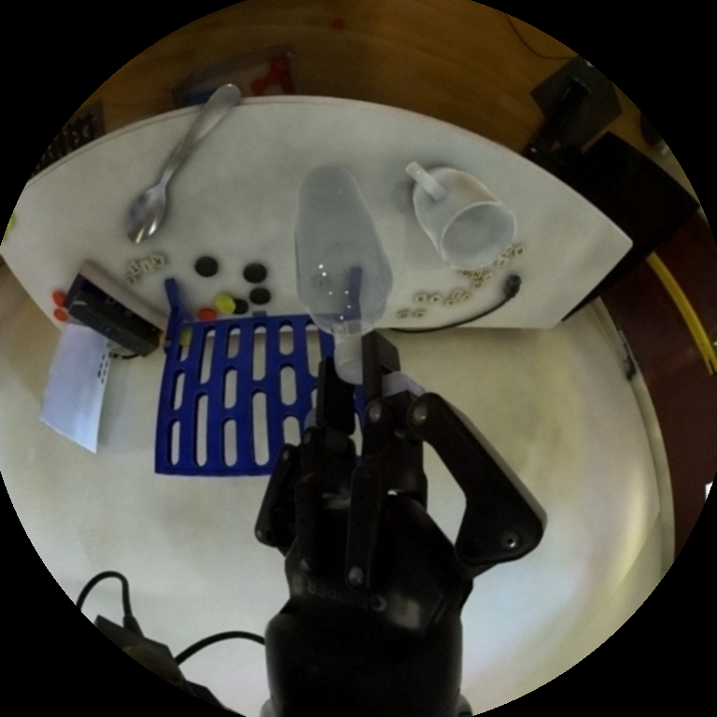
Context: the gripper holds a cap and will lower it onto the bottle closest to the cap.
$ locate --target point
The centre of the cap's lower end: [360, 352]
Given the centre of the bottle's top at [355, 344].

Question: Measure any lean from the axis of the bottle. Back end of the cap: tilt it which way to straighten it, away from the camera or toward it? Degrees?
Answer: Away from the camera, 8°
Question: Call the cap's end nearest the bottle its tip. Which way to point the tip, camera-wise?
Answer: Toward the camera.
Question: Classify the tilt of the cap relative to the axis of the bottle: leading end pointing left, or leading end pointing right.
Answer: Right
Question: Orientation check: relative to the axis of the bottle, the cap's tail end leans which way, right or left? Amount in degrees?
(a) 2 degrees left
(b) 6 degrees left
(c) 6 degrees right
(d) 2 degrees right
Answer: b
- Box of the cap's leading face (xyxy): [334, 335, 385, 366]
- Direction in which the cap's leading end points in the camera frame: [-0.04, -0.81, 0.58]
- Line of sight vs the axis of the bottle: 60 degrees
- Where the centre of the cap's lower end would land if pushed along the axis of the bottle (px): [358, 344]
